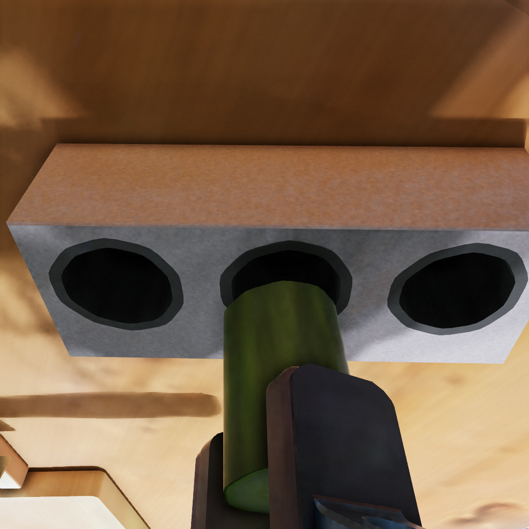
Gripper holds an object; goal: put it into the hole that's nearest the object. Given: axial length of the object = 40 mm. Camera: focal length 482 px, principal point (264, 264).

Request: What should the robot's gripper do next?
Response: Swing the object's tail end 5 degrees left, pivoting on its leading end. Move the object 1.6 mm right. Then slide it straight in.
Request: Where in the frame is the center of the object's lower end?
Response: (280, 319)
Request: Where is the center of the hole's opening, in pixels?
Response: (286, 291)
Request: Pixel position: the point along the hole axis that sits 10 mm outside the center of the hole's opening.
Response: (287, 321)
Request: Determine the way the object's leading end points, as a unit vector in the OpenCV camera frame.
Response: [-0.06, -0.71, 0.71]
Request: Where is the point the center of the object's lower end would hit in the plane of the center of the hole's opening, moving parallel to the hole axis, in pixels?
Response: (280, 290)
